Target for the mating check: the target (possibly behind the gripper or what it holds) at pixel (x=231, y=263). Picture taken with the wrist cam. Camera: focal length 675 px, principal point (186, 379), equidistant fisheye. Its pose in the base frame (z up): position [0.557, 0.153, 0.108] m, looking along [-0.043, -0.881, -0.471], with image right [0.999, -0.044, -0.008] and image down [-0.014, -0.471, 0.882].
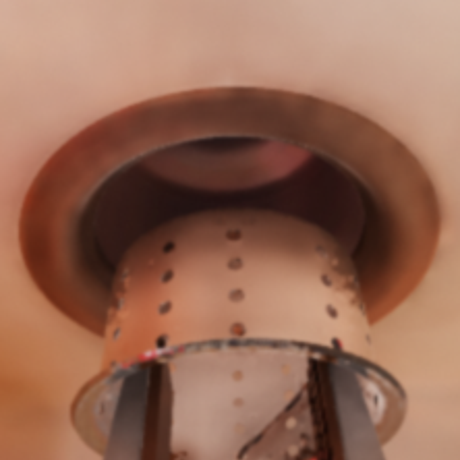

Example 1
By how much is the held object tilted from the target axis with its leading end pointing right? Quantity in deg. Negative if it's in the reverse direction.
0.1

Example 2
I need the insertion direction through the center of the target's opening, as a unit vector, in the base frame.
[0.00, 0.00, -1.00]

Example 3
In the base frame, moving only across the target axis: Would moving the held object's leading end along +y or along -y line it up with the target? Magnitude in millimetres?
+y, 2.0 mm

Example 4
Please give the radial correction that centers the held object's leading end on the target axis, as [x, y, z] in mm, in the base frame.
[-1.0, 2.0, 0.0]

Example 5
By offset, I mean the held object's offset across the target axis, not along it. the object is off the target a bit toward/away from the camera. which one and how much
away, 2.0 mm

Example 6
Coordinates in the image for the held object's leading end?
(235, 283)

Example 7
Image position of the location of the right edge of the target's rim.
(397, 259)

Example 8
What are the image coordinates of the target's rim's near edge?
(224, 135)

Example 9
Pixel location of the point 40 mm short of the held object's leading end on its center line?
(239, 421)

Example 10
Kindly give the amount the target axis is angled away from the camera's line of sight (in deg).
52.1°

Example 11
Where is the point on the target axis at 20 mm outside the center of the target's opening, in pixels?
(233, 325)

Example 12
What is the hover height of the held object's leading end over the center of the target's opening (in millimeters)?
5.4 mm

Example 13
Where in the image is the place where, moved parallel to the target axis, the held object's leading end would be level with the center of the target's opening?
(234, 267)
